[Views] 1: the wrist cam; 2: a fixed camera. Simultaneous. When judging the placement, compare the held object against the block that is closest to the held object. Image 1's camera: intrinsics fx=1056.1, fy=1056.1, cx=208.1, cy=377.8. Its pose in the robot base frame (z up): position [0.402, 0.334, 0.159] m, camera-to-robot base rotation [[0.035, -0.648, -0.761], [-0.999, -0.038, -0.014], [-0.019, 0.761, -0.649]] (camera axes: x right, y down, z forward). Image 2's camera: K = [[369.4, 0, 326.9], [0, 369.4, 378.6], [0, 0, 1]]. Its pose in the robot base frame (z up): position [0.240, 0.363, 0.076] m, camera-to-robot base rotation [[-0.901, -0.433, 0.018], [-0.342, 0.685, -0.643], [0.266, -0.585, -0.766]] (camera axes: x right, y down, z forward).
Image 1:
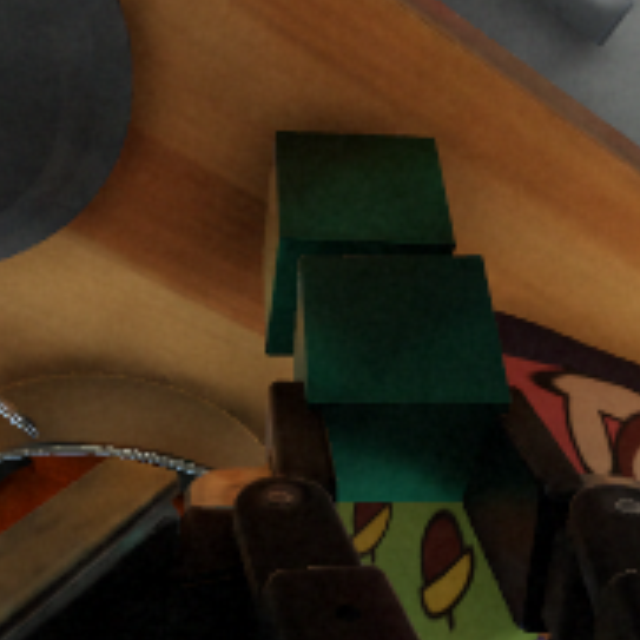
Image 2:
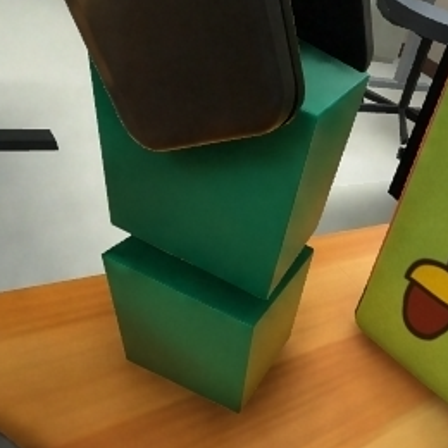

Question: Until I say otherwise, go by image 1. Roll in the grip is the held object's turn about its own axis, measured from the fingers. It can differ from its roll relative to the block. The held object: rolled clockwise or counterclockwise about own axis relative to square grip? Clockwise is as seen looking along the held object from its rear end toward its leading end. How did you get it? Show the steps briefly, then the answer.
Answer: Across its leading end, its midline runs from (296, 312) to (467, 311)
Square in the fingers, that would run from (296, 311) to (467, 313)
So it's rolled about 2° counterclockwise
Answer: counterclockwise
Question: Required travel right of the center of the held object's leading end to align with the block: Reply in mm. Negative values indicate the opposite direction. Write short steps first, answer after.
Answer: Leading end at (381, 312), block at (355, 304)
Gap along the axis ≈ 2.7 mm
Pushed straight on, it lands at (380, 301)
Its miss has a component of 25.2 px right
Scale that way ≈ 5.83 px/mm
Offset = 25.2 / 5.83 = 4.3 mm
Answer: -4.3
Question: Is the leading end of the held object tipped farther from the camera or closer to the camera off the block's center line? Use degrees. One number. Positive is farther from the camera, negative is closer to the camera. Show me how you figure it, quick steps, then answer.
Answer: Leading end at (381, 312)
20 mm back along its center line: (392, 407)
If it were straight, that would be at (392, 402)
The difference has a component of 5.4 px farther from the camera
At about 3.9 px/mm, that's 5.4 / 3.9 = 1.4 mm
Its rear end leans asin(1.4 / 20) = 4° that way, so its leading end points closer to the camera
Answer: -4
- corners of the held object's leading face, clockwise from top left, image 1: (300, 254), (483, 253), (453, 363), (292, 363)
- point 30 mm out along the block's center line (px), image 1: (369, 442)
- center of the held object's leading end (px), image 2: (228, 226)
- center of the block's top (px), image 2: (220, 250)
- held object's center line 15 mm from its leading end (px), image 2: (240, 148)
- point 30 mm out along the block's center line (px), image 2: (231, 58)
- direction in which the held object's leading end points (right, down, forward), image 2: [-0.33, 0.56, 0.76]
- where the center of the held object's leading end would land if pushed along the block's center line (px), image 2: (227, 238)
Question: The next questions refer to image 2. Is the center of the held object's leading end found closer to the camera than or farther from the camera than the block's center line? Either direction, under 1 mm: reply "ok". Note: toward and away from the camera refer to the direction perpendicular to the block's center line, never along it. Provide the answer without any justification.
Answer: farther
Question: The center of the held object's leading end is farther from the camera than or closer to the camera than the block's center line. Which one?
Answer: farther
